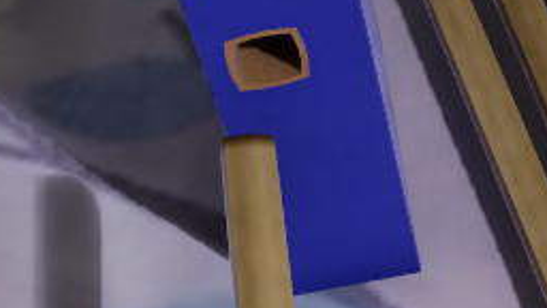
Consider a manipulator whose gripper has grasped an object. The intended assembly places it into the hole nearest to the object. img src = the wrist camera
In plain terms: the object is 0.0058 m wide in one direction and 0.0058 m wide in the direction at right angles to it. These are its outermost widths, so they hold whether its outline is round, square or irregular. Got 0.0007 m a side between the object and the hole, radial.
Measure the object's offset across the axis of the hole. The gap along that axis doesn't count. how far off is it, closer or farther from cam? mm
farther, 3.6 mm
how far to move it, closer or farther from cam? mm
closer, 3.6 mm
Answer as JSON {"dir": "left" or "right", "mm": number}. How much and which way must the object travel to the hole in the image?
{"dir": "right", "mm": 3.2}
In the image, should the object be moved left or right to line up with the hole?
Right
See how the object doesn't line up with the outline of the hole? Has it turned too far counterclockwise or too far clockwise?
clockwise
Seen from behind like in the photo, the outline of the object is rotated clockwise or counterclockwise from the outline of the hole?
clockwise
